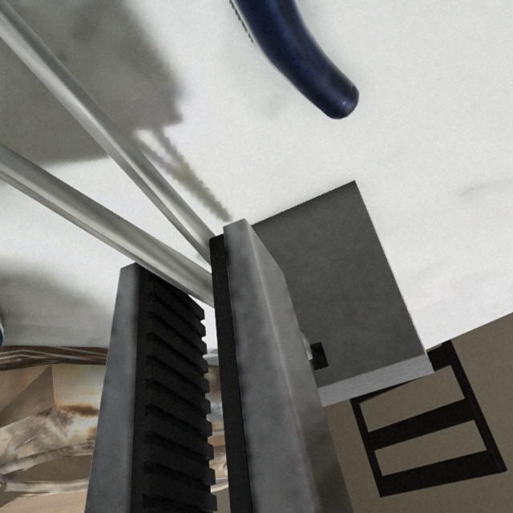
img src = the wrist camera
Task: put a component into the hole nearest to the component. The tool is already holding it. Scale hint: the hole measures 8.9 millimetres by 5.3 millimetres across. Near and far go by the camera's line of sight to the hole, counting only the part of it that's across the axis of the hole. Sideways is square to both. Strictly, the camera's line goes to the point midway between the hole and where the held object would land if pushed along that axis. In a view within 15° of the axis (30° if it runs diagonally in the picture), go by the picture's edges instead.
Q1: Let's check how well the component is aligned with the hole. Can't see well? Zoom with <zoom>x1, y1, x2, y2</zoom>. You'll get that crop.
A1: <zoom>280, 320, 380, 420</zoom>
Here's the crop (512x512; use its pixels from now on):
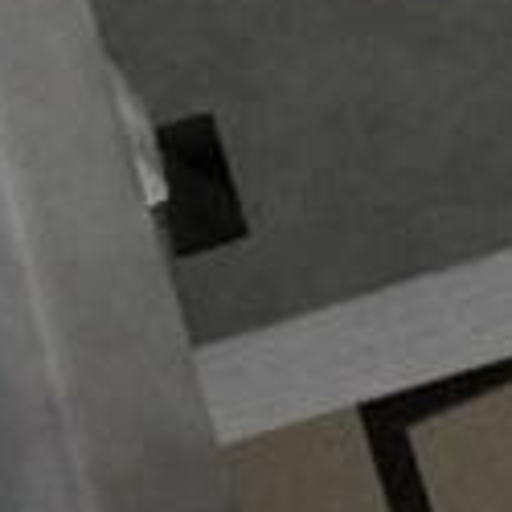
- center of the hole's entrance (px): (193, 184)
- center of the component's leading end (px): (138, 158)
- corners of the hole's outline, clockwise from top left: (138, 133), (211, 108), (250, 236), (174, 261)
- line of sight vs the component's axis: 24°
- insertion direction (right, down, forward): [0.40, 0.35, 0.85]
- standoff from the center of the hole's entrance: 11.9 mm
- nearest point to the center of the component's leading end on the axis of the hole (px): (139, 151)
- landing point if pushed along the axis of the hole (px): (192, 191)

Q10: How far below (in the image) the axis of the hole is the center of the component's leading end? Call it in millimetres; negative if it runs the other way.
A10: 0.4
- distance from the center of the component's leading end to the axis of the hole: 0.5 mm
